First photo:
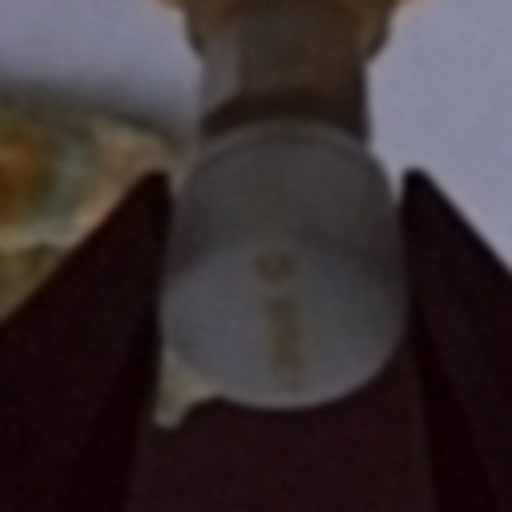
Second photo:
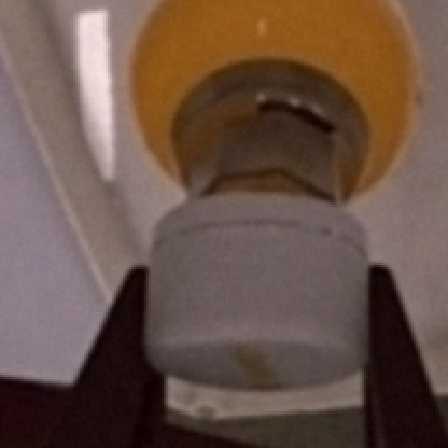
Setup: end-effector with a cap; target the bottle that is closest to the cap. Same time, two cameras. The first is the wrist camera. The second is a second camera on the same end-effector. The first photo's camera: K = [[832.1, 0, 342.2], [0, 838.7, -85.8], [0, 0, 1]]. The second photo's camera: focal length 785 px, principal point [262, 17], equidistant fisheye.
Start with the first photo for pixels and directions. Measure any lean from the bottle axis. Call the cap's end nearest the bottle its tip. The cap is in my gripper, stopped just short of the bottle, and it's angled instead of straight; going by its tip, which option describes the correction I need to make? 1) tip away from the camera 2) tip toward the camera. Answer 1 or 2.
2
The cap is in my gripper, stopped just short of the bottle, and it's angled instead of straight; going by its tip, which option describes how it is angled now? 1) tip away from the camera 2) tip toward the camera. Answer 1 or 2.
1
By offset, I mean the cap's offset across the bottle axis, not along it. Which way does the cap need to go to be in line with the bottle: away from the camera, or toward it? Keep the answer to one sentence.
It needs to go toward the camera.
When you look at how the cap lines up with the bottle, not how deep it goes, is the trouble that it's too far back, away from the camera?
Yes
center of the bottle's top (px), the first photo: [287, 131]
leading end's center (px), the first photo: [286, 209]
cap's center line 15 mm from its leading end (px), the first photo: [284, 297]
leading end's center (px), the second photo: [259, 241]
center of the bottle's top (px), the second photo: [264, 231]
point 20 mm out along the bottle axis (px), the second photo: [257, 325]
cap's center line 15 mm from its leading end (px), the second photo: [257, 339]
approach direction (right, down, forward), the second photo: [0.05, -0.43, 0.90]
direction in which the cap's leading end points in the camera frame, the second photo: [0.02, -0.75, 0.66]
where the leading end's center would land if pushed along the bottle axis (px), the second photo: [262, 203]
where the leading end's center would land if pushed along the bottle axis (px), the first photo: [287, 150]
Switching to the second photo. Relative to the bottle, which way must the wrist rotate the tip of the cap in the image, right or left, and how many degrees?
Right, 2 degrees
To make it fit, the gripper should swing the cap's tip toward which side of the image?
Right
